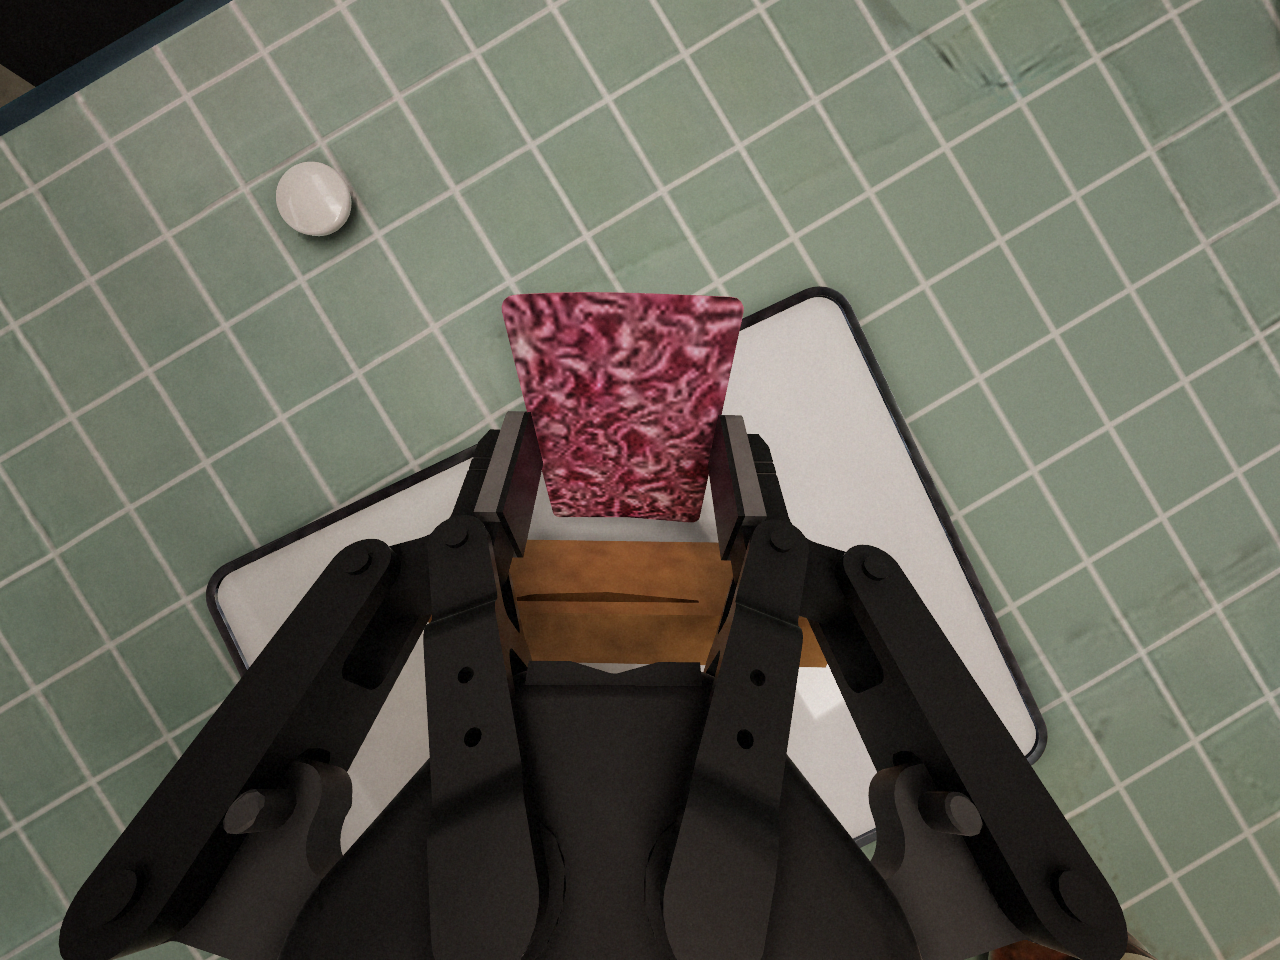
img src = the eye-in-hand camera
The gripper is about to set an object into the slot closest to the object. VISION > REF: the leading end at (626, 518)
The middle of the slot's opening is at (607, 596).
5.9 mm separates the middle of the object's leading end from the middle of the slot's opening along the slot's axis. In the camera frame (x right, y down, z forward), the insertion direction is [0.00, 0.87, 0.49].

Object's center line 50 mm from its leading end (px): (625, 417)
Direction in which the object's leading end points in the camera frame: [-0.02, 0.67, 0.74]
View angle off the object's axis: 36°
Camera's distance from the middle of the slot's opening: 13.1 cm
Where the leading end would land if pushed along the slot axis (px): (626, 531)
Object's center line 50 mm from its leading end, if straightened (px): (624, 392)
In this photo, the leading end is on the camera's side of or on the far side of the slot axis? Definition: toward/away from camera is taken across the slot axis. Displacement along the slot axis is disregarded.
Far side
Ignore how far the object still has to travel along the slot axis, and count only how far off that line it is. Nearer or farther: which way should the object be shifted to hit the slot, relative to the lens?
Nearer
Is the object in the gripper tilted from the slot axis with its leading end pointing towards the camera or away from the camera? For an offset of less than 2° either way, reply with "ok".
Away
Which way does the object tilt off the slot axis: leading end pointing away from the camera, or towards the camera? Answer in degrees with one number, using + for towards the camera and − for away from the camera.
-18
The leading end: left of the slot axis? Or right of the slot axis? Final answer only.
Right
